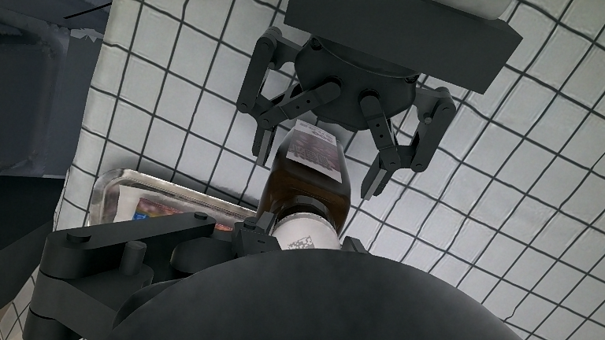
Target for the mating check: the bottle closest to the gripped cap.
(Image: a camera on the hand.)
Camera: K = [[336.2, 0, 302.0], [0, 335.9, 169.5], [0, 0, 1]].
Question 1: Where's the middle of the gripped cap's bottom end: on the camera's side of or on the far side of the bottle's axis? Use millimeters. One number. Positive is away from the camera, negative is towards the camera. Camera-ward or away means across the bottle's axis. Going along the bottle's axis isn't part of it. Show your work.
Leading end at (303, 248), bottle at (301, 228)
Gap along the axis ≈ 18.3 mm
Pushed straight on, it lands at (305, 231)
Its miss has a component of 2.6 px away from the camera
Scale that way ≈ 1.51 px/mm
Offset = 2.6 / 1.51 = 1.7 mm
Final answer: 1.7
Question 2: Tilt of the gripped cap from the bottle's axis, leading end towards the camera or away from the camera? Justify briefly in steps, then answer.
If it were straight, the gripped cap would be seen about 32° from end-on
It's seen about 15° from end-on
Its tail end leans 32 - 15 = 17° towards the camera, so its leading end points away from the camera
Final answer: away
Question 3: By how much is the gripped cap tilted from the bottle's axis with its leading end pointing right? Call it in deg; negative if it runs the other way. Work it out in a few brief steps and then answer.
Leading end at (303, 248)
10 mm back along its center line: (303, 253)
If it were straight, that would be at (302, 259)
The difference has a component of 0.9 px right
At about 1.98 px/mm, that's 0.9 / 1.98 = 0.5 mm
Its tail end leans asin(0.5 / 10) = 3° that way, so its leading end points left
Final answer: -3
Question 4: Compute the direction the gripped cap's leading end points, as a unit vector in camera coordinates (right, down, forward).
[-0.01, -0.04, 1.00]
